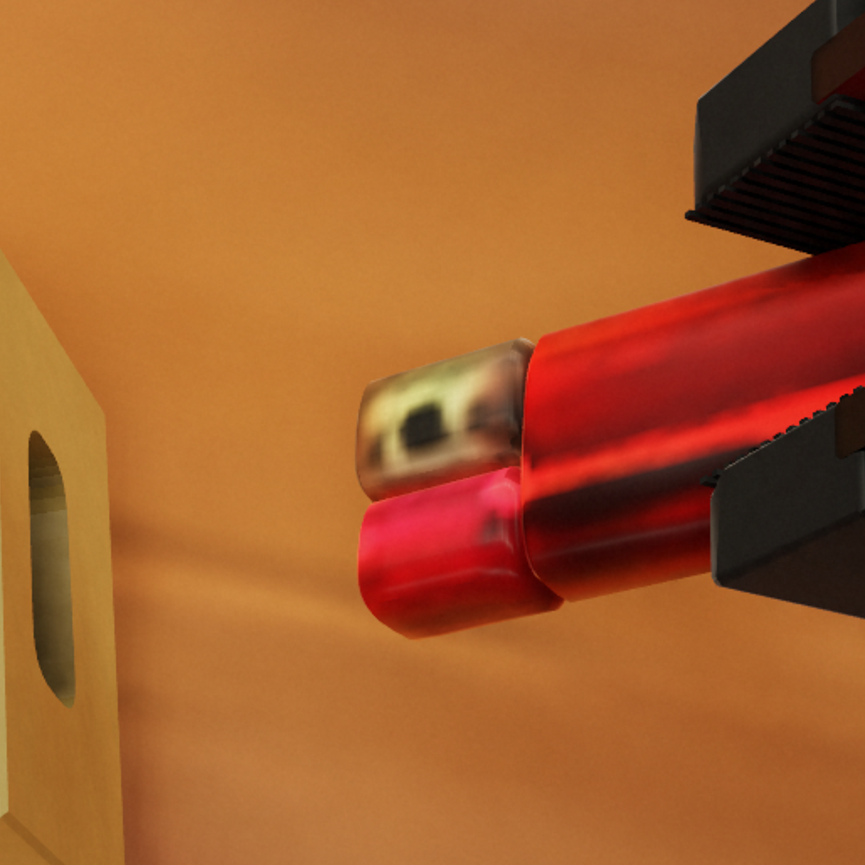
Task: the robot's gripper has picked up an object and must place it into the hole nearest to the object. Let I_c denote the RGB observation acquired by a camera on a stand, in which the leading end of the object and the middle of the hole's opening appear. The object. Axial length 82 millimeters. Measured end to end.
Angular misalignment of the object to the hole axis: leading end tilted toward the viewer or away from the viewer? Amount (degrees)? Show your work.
If it were straight, the object would be seen about 83° from end-on
It's seen about 57° from end-on
Its rear end leans 83 - 57 = 26° toward the viewer, so its leading end points away from the viewer
Answer: away, 26 deg
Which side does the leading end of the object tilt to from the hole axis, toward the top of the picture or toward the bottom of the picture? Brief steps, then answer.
Leading end at (379, 511)
30 mm back along its center line: (709, 427)
If it were straight, that would be at (753, 456)
The difference has a component of 34.4 px toward the top of the picture
At about 13.06 px/mm, that's 34.4 / 13.06 = 2.6 mm
Its rear end leans asin(2.6 / 30) = 5° that way, so its leading end points toward the bottom of the picture
Answer: down
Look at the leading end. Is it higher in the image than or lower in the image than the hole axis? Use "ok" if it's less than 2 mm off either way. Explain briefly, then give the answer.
Leading end at (379, 511), hole at (51, 567)
Gap along the axis ≈ 27.9 mm
Pushed straight in, it lands at (50, 560)
Its miss has a component of 7.4 px toward the top of the picture
Scale that way ≈ 11.97 px/mm
Offset = 7.4 / 11.97 = 0.6 mm
Answer: ok
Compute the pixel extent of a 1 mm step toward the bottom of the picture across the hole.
12.0
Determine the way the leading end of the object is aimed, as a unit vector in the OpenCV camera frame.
[-0.77, 0.19, 0.61]
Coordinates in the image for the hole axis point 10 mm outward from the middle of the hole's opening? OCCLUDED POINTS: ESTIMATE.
(167, 550)
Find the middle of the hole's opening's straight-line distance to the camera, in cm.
21.5 cm
